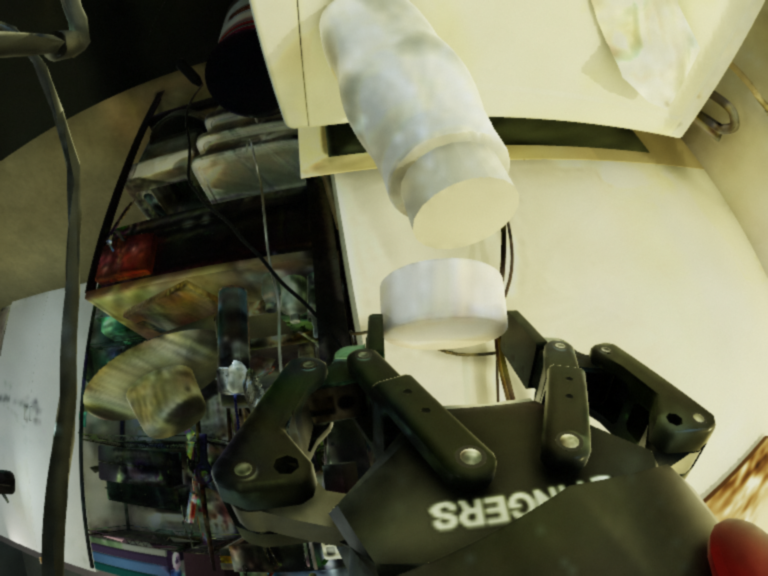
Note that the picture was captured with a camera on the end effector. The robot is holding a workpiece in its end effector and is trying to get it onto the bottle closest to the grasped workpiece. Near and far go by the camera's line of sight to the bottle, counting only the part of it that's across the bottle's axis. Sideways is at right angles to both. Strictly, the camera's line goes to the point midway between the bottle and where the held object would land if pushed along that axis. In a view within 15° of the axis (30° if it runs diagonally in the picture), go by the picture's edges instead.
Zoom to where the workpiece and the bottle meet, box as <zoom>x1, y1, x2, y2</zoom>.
<zoom>310, 170, 570, 430</zoom>
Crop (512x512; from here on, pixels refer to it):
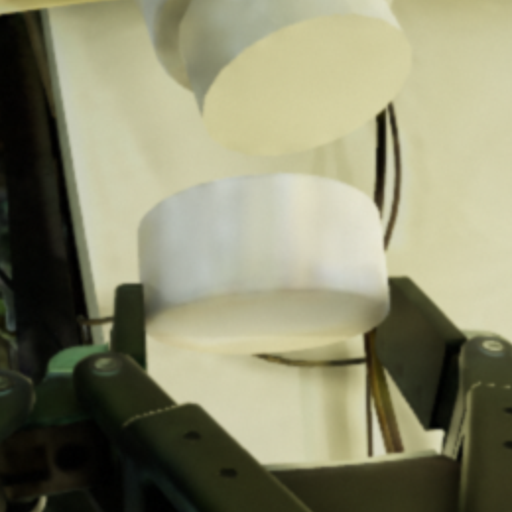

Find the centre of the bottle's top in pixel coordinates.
(310, 92)

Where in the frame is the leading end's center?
(258, 226)

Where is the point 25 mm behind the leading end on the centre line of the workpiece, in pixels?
(265, 321)

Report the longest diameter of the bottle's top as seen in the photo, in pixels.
221 px

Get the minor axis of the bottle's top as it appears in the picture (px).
123 px

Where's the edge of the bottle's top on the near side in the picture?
(292, 23)

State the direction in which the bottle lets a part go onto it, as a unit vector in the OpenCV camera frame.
[-0.21, -0.87, 0.44]

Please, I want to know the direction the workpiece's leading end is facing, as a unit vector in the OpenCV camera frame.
[-0.01, -0.92, 0.39]

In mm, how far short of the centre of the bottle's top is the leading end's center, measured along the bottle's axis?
22.0 mm

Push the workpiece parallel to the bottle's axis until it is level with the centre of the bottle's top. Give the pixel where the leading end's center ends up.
(235, 155)

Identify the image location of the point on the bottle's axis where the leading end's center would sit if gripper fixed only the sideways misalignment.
(341, 166)

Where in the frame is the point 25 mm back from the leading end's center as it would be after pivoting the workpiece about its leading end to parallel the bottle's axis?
(286, 317)

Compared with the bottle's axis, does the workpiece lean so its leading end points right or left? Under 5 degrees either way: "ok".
right

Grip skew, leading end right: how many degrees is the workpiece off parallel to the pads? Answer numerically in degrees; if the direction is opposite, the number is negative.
0

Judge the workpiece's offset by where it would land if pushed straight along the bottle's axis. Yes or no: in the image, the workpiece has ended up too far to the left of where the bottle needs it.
Yes

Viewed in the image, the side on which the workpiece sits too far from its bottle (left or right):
Left

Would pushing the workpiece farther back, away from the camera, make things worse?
Yes

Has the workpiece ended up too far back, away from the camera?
Yes
